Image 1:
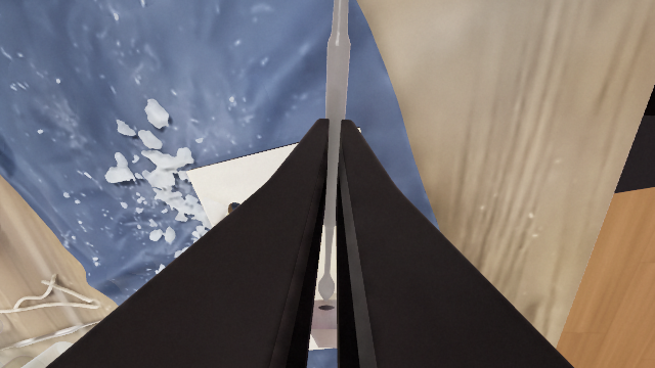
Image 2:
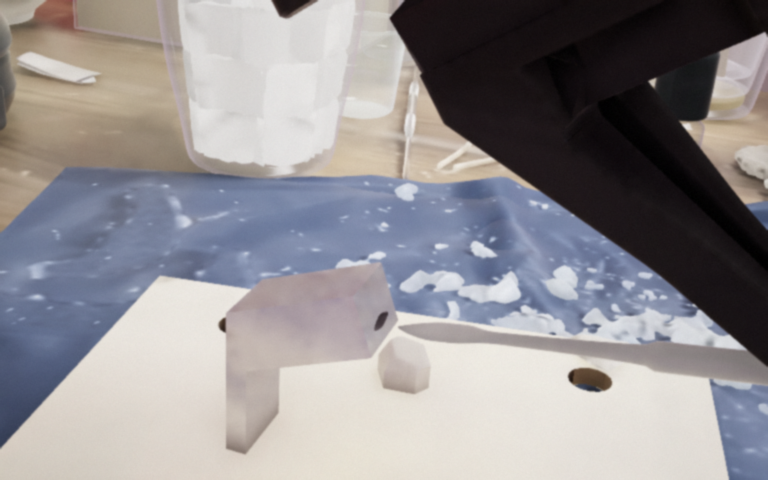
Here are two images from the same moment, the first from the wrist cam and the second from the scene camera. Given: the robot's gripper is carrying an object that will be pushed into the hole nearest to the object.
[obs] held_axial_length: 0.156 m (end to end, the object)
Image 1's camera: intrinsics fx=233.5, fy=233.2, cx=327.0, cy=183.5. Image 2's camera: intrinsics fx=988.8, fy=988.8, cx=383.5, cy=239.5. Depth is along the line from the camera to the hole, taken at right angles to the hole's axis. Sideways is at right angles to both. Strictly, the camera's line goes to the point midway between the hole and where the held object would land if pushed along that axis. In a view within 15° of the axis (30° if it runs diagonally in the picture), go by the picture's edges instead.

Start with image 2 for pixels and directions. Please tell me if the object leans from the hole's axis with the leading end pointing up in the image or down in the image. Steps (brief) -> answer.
Leading end at [398, 327]
50 mm back along its center line: [654, 358]
If it were straight, that would be at [657, 296]
The difference has a component of 60.2 px down in the image
At about 5.81 px/mm, that's 60.2 / 5.81 = 10.4 mm
Its tail end leans asin(10.4 / 50) = 12° that way, so its leading end points up in the image
Final answer: up
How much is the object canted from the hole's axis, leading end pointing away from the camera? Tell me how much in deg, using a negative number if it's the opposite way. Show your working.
If it were straight, the object would be seen about 67° from end-on
It's seen about 62° from end-on
Its tail end leans 67 - 62 = 5° towards the camera, so its leading end points away from the camera
Final answer: 5
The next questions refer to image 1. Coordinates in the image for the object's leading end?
[325, 301]
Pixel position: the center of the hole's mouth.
[326, 307]
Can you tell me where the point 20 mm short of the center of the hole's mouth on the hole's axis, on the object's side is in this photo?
[319, 288]
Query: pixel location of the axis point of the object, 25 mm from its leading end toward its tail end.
[327, 266]
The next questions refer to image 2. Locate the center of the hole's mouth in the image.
[381, 320]
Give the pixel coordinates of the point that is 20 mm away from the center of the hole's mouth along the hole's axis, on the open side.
[477, 308]
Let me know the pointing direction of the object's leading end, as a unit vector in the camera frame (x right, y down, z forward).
[-0.87, -0.06, 0.49]
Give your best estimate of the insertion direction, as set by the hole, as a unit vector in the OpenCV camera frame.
[-0.91, 0.14, 0.40]
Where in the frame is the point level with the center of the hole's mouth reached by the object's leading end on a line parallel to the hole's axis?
[383, 328]
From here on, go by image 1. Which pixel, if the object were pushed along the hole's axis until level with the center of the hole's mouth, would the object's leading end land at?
[326, 303]
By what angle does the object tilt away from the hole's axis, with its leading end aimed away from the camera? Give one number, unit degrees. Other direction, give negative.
-4
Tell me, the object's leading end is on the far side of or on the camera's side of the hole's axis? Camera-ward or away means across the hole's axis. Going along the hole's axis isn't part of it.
far side
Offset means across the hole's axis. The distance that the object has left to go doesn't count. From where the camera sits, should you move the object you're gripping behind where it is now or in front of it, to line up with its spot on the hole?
In front
